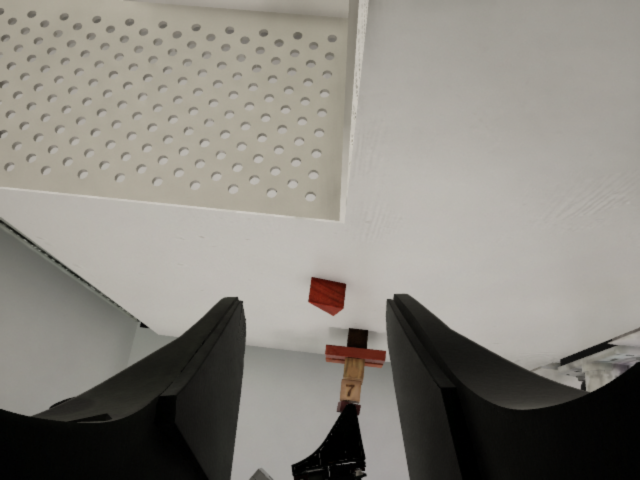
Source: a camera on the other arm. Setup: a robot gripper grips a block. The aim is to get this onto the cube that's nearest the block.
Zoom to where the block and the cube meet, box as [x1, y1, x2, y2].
[310, 360, 410, 460]
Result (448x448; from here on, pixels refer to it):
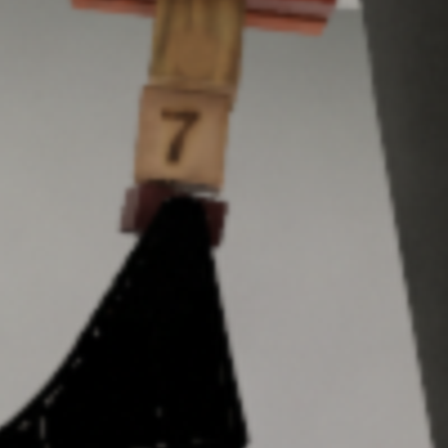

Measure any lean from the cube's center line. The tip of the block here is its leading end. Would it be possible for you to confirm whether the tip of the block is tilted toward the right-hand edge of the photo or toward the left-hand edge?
It is tilted toward the right-hand edge.

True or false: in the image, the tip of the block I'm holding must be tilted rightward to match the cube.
False

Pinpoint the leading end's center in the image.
[176, 194]

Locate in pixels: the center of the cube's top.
[177, 186]

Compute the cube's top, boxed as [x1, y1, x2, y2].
[132, 177, 223, 196]

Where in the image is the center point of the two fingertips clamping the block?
[151, 207]

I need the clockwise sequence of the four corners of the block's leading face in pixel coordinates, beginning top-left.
[126, 187], [141, 182], [228, 202], [210, 206]

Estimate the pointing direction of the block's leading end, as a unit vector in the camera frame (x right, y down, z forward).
[0.20, -0.91, 0.36]

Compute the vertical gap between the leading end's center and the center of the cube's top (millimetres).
2

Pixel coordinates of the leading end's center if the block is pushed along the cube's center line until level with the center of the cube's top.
[177, 187]
